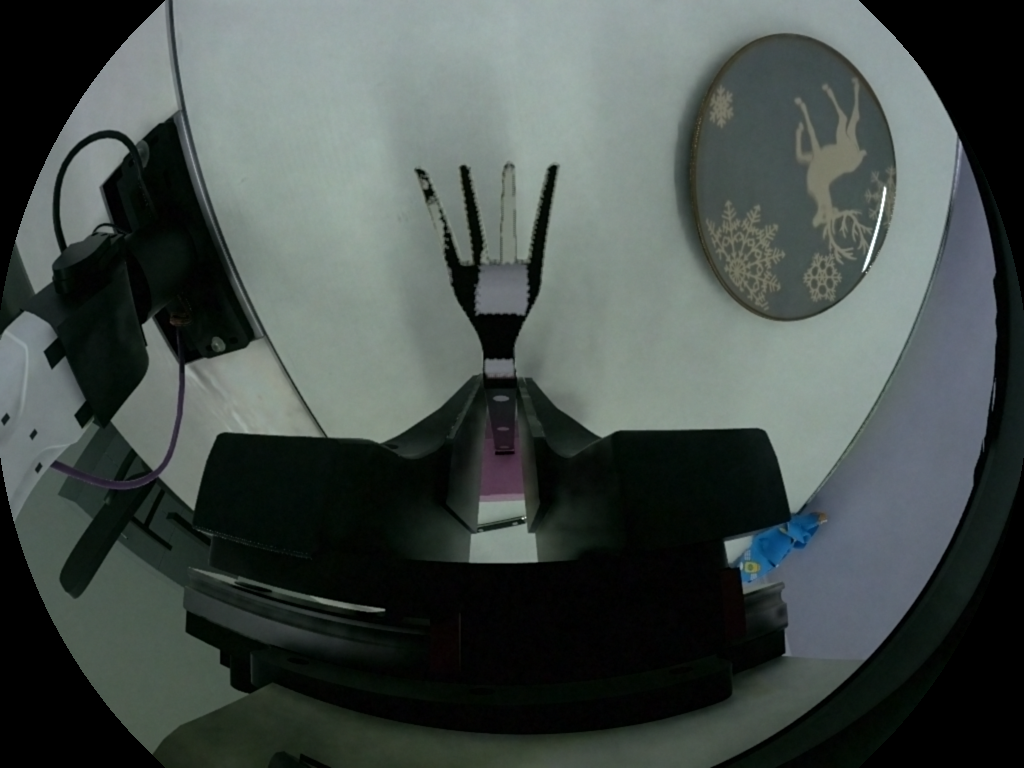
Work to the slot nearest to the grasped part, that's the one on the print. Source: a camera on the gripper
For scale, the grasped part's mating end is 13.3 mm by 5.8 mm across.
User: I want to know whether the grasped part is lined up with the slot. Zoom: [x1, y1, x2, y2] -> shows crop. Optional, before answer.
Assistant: [450, 400, 550, 500]
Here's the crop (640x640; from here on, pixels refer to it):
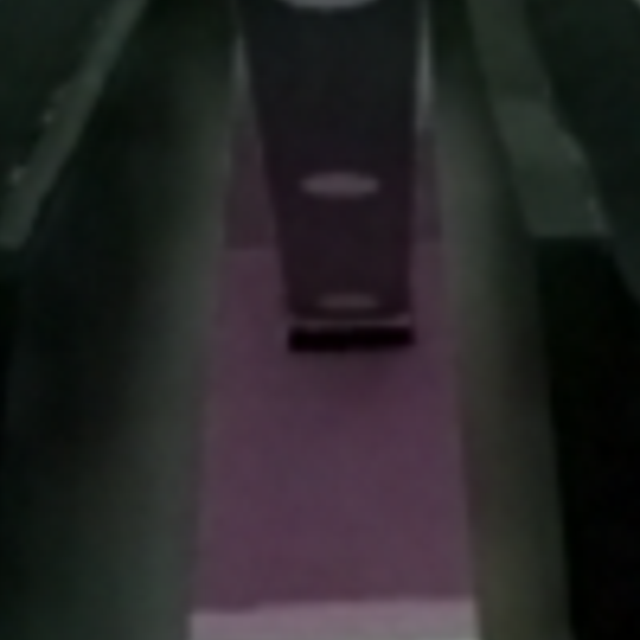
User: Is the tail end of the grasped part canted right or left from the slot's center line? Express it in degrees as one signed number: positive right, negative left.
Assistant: 1
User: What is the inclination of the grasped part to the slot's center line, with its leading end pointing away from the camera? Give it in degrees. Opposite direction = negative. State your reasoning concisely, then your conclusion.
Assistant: If it were straight, the grasped part would be seen about 16° from end-on
It's seen about 12° from end-on
Its tail end leans 16 - 12 = 4° closer to the camera, so its leading end points farther from the camera
Answer: 4
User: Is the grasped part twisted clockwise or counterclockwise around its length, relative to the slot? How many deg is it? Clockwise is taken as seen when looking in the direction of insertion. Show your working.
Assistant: Across its leading end, its midline runs from (310, 301) to (388, 300)
Matched to the slot, that would run from (310, 302) to (388, 299)
So it's rolled about 2° clockwise
Answer: 2 degrees clockwise
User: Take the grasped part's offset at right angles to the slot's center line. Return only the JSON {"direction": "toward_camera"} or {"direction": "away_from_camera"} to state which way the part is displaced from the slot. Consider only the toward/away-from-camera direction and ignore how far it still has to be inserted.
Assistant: {"direction": "away_from_camera"}
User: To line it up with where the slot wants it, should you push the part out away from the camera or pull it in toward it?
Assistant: Pull in
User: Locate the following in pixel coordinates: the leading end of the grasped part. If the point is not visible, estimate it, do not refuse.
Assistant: (349, 300)
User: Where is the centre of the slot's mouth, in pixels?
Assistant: (347, 318)
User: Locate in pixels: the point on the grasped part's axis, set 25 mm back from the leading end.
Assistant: (346, 246)
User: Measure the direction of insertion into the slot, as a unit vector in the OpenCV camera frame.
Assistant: [0.01, 0.43, 0.90]
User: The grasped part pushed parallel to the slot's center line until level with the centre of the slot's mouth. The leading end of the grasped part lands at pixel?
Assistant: (349, 302)
